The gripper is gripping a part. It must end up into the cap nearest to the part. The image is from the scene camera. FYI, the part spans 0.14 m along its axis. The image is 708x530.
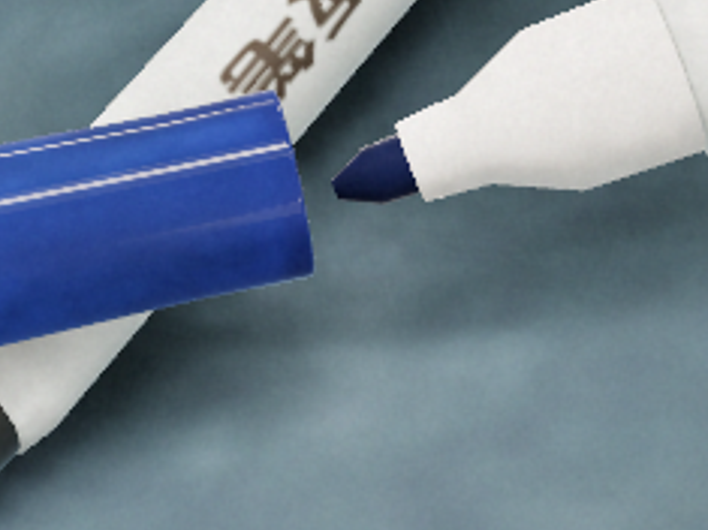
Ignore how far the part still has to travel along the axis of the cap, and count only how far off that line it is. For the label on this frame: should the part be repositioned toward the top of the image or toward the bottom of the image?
Top
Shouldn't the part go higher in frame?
Yes
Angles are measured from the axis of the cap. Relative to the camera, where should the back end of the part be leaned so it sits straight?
Away from the camera
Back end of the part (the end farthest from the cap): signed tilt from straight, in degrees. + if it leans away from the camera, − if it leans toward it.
-9°
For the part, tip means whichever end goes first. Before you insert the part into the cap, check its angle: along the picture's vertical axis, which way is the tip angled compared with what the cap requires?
Down
